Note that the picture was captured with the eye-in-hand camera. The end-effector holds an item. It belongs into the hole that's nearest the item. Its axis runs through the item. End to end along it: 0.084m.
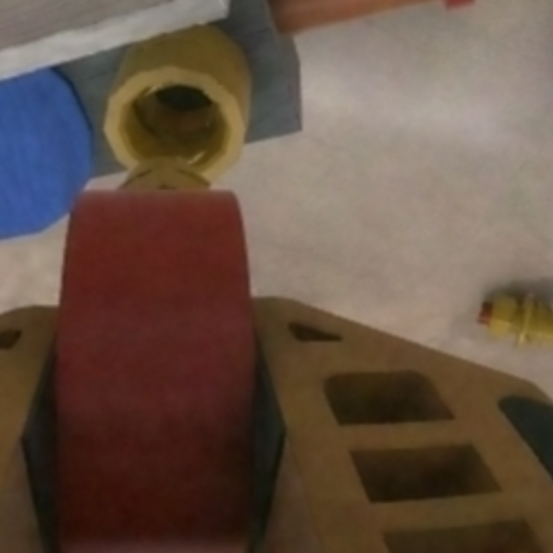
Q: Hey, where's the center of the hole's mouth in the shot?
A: [174, 130]

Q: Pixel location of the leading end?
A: [163, 190]

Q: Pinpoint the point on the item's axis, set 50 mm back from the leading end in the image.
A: [164, 344]

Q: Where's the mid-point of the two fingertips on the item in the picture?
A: [156, 331]

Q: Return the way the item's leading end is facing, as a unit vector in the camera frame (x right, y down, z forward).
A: [0.02, -0.33, 0.94]

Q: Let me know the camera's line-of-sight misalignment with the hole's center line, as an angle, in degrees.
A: 33°

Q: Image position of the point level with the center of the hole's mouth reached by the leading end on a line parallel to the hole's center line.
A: [176, 130]

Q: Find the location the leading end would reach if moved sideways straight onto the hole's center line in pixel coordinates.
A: [160, 189]

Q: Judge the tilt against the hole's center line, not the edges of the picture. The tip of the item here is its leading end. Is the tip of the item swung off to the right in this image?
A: No.

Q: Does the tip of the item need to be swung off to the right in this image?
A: Yes.

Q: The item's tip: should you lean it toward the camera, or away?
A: toward
